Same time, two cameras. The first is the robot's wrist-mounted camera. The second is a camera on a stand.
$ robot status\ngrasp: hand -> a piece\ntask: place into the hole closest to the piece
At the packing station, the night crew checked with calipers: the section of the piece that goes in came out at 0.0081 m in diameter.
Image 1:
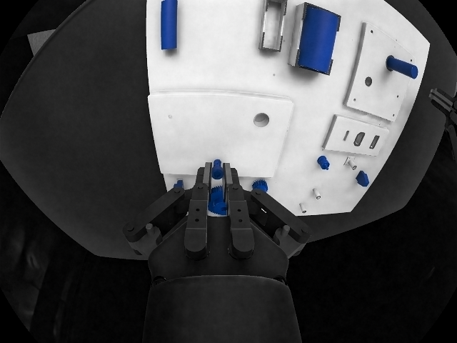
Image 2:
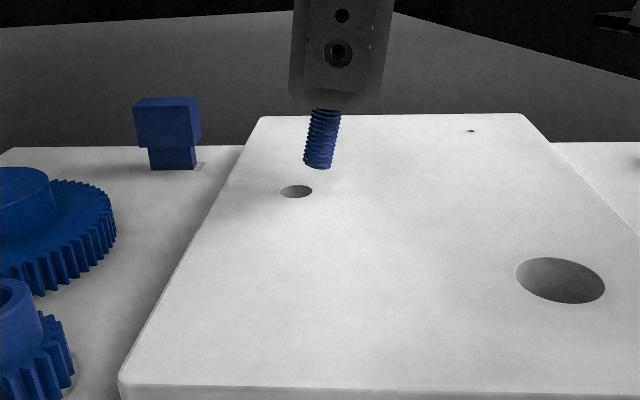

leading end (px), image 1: (217, 162)
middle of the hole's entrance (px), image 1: (217, 162)
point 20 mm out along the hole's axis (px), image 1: (217, 173)
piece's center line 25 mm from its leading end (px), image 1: (217, 173)
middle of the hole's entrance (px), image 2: (296, 191)
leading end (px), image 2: (316, 163)
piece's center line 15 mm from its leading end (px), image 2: (327, 112)
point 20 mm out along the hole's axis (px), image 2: (292, 123)
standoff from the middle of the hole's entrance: 8 mm
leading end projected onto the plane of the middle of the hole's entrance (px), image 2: (317, 190)
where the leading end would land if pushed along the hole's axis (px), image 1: (217, 158)

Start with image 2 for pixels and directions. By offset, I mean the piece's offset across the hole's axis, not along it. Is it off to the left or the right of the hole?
right

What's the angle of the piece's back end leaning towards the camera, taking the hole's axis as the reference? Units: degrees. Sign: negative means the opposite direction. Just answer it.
2
